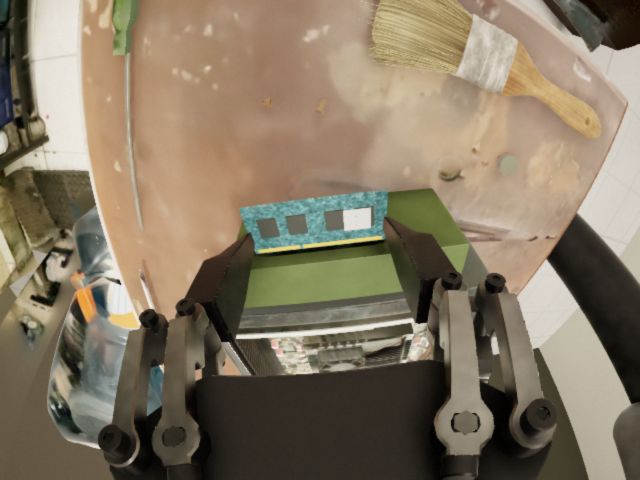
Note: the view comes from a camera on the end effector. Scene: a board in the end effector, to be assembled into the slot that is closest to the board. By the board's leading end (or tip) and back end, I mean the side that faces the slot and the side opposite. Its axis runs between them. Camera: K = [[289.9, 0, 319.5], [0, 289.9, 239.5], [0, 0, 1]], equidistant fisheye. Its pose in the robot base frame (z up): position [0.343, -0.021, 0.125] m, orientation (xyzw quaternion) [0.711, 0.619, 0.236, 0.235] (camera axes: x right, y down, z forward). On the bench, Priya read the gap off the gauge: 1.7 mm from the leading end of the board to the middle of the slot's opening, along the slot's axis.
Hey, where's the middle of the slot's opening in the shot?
(321, 248)
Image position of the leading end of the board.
(319, 246)
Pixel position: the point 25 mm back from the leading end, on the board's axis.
(313, 207)
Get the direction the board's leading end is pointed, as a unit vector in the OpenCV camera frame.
[0.12, 0.71, 0.69]
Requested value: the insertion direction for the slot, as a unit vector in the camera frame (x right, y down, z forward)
[0.12, 0.77, 0.63]
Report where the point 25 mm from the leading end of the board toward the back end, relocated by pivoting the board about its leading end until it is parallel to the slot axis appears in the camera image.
(313, 204)
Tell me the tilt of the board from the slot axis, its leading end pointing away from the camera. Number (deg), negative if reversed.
5
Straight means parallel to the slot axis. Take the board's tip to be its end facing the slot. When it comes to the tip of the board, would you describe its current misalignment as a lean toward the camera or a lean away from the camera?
Away
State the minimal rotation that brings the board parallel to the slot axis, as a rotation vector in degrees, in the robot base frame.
[0, -5, 0]
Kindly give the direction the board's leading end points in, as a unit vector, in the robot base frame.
[1.00, 0.00, -0.09]
